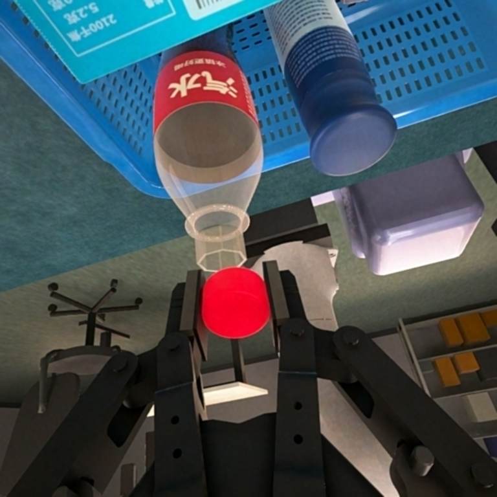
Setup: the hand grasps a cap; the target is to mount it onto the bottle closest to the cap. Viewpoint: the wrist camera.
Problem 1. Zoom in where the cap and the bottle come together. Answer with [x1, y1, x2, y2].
[170, 250, 280, 360]
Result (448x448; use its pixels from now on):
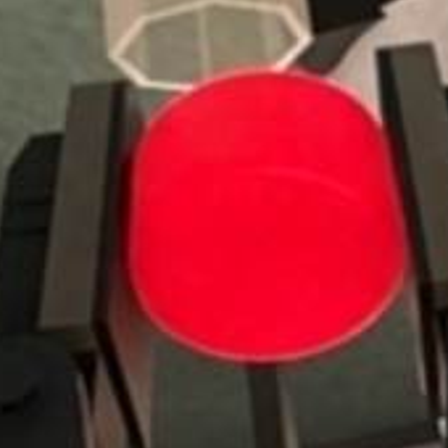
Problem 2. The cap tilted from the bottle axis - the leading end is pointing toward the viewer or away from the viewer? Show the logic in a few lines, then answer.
If it were straight, the cap would be seen about 68° from end-on
It's seen about 40° from end-on
Its tail end leans 68 - 40 = 28° toward the viewer, so its leading end points away from the viewer
=> Away
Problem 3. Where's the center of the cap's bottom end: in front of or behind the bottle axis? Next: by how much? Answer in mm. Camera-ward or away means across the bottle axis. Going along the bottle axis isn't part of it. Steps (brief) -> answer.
Leading end at [262, 166], bottle at [211, 47]
Gap along the axis ≈ 14.7 mm
Pushed straight on, it lands at [247, 53]
Its miss has a component of 10.1 px away from the viewer
Scale that way ≈ 3.87 px/mm
Offset = 10.1 / 3.87 = 2.6 mm
=> Behind, 2.6 mm
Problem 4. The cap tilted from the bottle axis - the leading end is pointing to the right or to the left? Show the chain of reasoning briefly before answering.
Leading end at [262, 166]
10 mm back along its center line: [267, 226]
If it were straight, that would be at [273, 249]
The difference has a component of 4.1 px to the left
At about 9.13 px/mm, that's 4.1 / 9.13 = 0.4 mm
Its tail end leans asin(0.4 / 10) = 2° that way, so its leading end points to the right
=> Right
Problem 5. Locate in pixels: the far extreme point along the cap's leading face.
[270, 259]
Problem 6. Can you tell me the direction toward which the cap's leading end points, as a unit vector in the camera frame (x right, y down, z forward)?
[-0.08, -0.55, 0.83]
